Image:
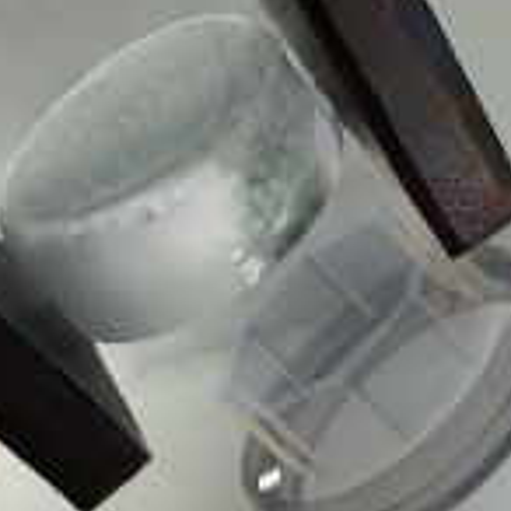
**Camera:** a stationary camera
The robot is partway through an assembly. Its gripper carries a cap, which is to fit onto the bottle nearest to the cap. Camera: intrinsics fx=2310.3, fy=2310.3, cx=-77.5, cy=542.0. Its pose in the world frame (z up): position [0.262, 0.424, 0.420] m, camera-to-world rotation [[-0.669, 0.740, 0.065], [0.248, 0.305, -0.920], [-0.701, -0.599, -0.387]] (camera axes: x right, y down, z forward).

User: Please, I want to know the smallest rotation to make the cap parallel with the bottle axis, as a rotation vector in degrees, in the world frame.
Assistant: [5, 5, 0]
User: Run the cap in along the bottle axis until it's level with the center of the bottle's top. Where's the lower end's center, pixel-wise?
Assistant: x=268, y=292
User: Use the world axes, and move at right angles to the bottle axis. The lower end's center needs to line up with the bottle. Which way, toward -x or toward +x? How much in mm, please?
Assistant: 0.7 mm -x
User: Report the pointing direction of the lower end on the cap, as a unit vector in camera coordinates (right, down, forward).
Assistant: [0.61, 0.64, 0.47]
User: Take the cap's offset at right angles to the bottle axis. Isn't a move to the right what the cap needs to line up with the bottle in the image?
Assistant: Yes
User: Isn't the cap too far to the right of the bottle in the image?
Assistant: No
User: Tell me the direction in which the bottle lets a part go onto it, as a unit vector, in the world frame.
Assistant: [0.00, 0.00, -1.00]
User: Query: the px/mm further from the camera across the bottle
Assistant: 5.8
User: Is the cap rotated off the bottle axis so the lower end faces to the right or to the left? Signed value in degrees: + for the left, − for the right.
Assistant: +6
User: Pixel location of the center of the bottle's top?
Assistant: x=323, y=310
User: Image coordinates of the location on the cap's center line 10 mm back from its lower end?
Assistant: x=128, y=132
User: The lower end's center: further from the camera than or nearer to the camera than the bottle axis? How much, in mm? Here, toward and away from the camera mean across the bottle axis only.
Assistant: 9.2 mm further
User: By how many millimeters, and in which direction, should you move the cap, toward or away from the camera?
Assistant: 9.2 mm toward the camera
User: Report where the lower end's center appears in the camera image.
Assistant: x=200, y=223
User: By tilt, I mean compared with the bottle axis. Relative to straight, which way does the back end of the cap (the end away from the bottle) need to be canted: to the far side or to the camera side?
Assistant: Far side
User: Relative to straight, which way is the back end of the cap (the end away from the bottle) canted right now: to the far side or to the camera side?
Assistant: Camera side
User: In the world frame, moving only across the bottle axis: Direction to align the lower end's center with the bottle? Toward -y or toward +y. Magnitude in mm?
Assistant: 9.4 mm +y
